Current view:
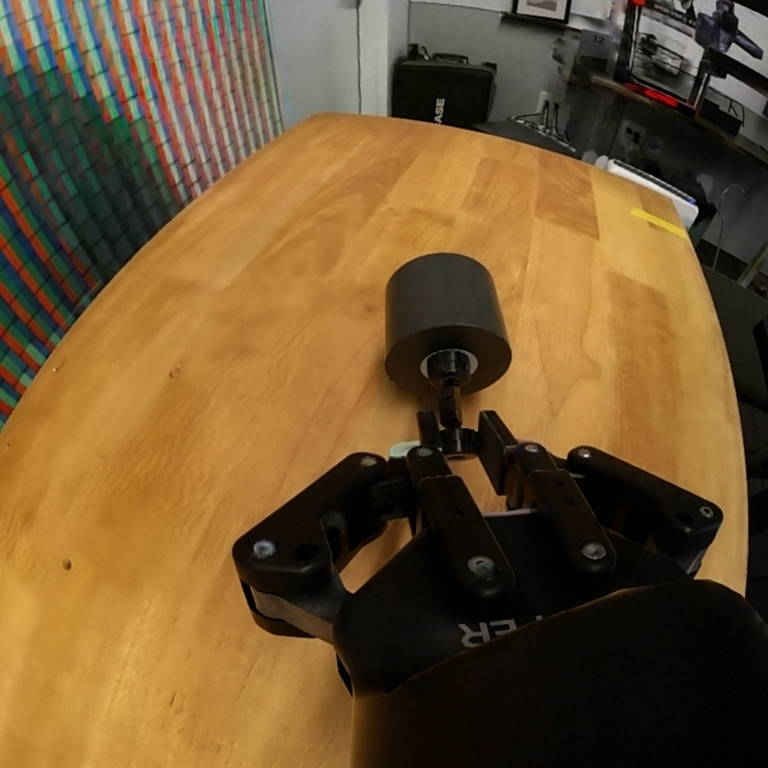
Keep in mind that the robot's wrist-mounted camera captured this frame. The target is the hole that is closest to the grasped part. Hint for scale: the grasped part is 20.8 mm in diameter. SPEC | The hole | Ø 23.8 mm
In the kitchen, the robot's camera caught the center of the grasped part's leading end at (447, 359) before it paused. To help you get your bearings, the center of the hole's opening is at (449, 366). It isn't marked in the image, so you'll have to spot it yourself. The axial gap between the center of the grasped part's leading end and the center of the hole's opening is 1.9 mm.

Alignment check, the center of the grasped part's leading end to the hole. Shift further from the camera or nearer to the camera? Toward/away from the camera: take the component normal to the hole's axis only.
Further
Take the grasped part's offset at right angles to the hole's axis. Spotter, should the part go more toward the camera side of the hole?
No
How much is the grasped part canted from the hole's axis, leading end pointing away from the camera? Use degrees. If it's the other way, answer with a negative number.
-8.8
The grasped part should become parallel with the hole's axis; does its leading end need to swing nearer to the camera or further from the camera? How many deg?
8.8 degrees further
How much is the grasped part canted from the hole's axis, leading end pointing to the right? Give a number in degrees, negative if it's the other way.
+0.8
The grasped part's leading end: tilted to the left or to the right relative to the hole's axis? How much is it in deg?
0.8 degrees right
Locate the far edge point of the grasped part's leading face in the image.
(448, 368)
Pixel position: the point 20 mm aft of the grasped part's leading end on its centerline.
(451, 397)
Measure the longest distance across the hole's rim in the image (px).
47
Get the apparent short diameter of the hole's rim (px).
26
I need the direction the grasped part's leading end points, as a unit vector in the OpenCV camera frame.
[-0.02, -0.92, 0.40]
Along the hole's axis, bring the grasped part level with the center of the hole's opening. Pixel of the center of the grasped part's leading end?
(447, 356)
